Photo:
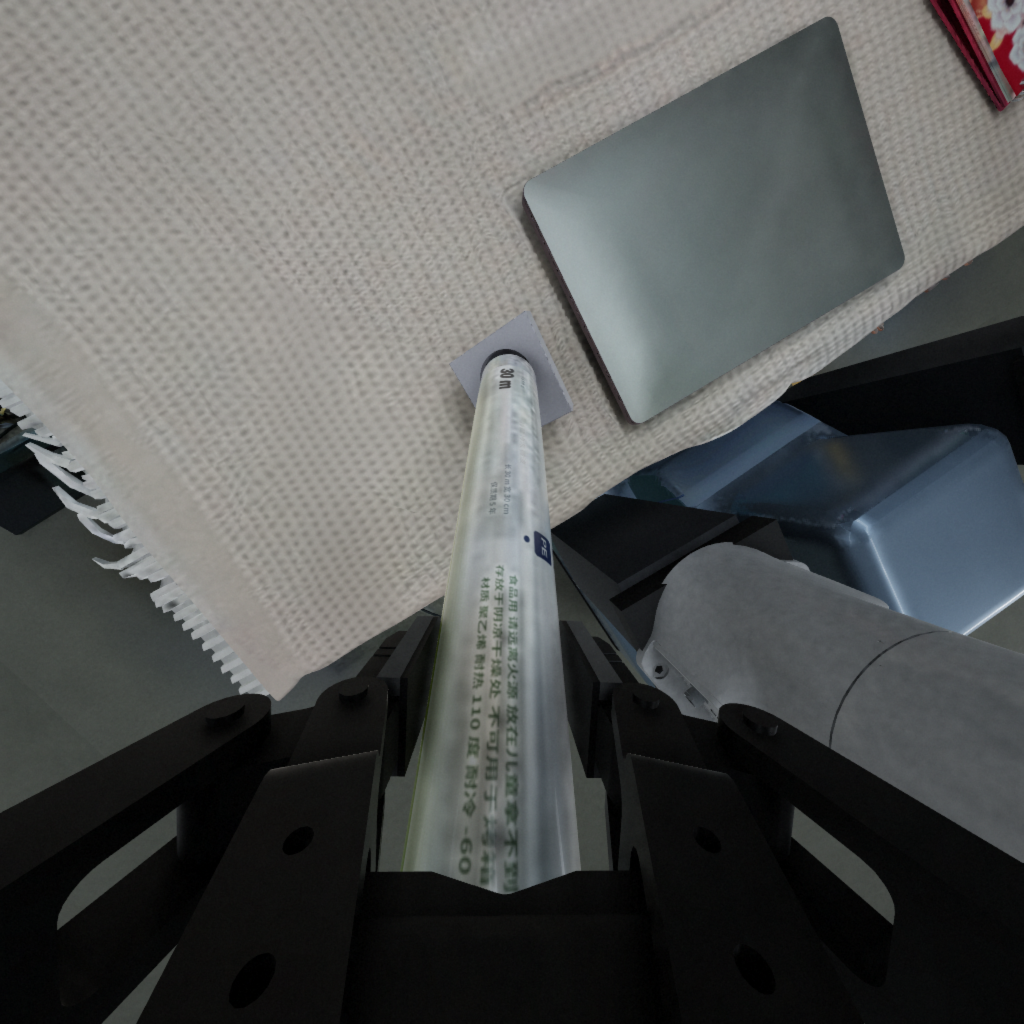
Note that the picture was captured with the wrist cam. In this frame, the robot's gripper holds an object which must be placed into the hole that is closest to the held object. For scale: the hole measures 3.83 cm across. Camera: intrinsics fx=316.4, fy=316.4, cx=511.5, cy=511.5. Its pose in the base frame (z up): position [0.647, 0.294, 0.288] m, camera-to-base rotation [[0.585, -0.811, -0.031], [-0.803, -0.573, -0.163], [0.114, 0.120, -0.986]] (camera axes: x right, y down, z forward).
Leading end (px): x=508, y=381
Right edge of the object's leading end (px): x=535, y=379
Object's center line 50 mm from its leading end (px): x=507, y=422
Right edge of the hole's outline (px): x=533, y=380
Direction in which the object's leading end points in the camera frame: [0.01, -0.75, 0.66]
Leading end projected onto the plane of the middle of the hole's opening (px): x=510, y=379
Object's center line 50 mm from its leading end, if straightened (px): x=490, y=396
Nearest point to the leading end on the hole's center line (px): x=504, y=380
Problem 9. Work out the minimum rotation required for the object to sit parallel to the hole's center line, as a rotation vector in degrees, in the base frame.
[-16, 8, -9]
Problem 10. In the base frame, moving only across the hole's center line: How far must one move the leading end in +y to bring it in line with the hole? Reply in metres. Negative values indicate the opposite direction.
0.002
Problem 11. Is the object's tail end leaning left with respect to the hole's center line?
No
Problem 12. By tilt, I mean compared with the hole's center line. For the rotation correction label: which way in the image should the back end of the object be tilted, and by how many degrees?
Left, 10°
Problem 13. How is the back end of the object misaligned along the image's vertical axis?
Tilted down
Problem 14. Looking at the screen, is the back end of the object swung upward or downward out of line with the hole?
downward
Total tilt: 20°
